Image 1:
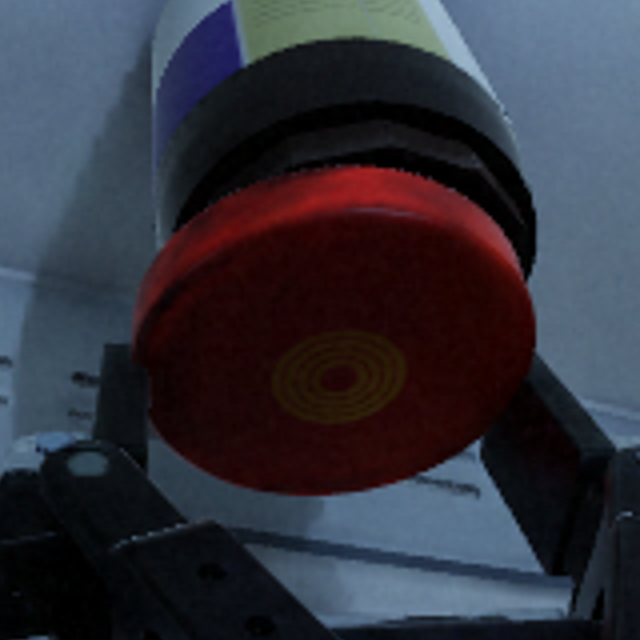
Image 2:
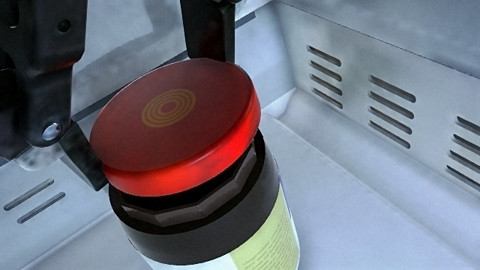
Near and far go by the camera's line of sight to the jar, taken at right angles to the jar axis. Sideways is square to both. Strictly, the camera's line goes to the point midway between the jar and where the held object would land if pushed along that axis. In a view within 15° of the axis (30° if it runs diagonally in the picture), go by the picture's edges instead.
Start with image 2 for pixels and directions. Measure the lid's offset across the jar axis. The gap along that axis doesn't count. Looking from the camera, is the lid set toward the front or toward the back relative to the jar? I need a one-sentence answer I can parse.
It is set toward the back.
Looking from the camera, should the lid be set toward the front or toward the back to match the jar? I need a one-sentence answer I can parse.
It should be set toward the front.
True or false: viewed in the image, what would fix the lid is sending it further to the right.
False
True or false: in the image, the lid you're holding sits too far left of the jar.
False
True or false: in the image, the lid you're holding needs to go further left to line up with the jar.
True
